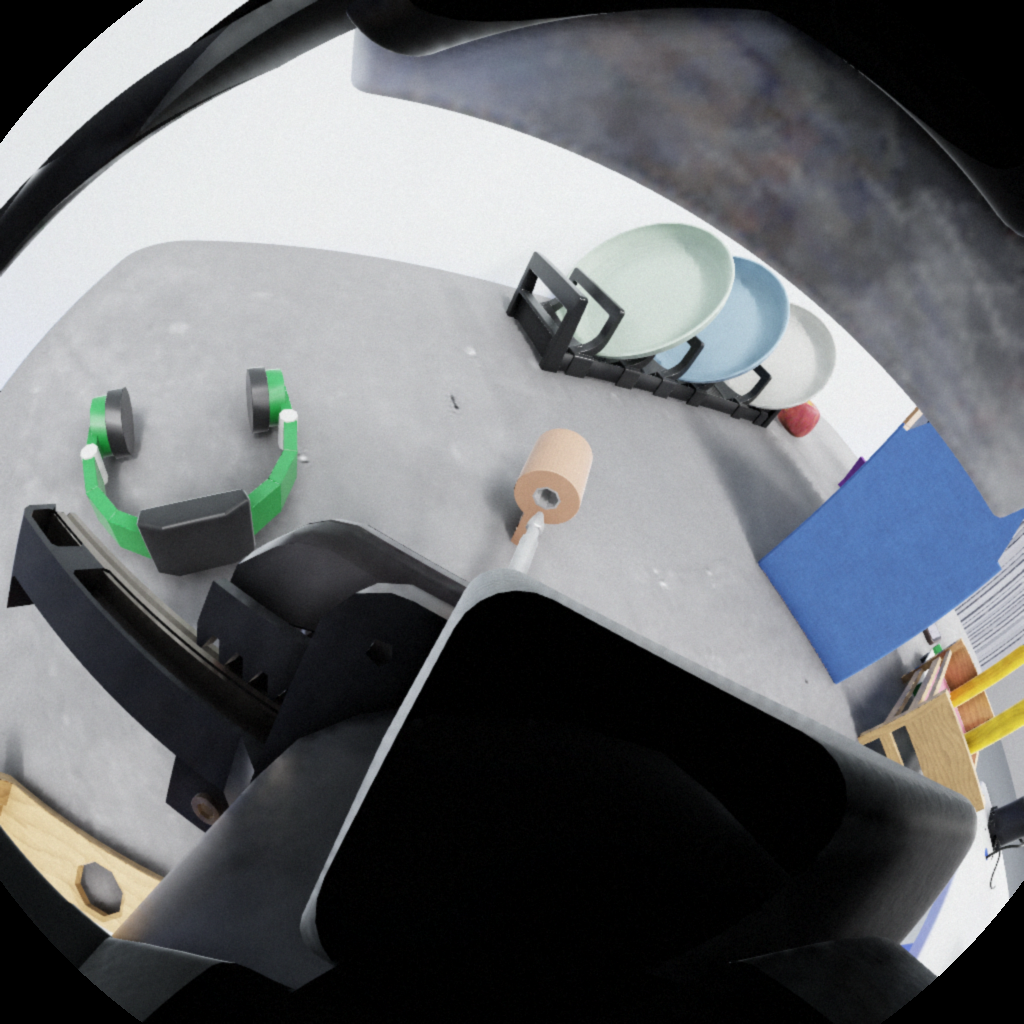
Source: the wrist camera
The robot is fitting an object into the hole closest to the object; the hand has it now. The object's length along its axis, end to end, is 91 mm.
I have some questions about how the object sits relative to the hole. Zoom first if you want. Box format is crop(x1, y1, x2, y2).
crop(480, 450, 600, 570)
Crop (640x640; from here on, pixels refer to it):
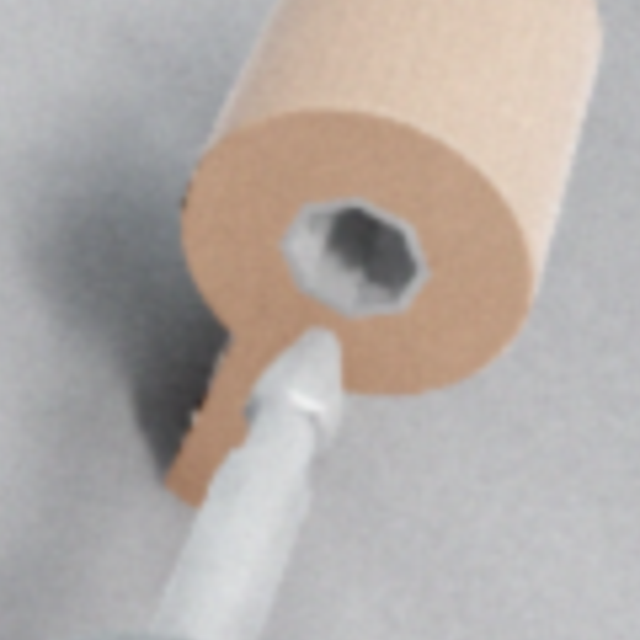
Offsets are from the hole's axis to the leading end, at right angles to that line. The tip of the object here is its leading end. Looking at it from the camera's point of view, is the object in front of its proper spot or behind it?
front
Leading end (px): [322, 339]
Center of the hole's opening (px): [354, 258]
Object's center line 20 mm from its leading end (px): [255, 505]
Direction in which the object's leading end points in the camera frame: [0.30, -0.62, 0.72]
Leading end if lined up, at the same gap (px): [315, 360]
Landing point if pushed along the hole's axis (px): [360, 237]
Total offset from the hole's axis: 2.5 mm
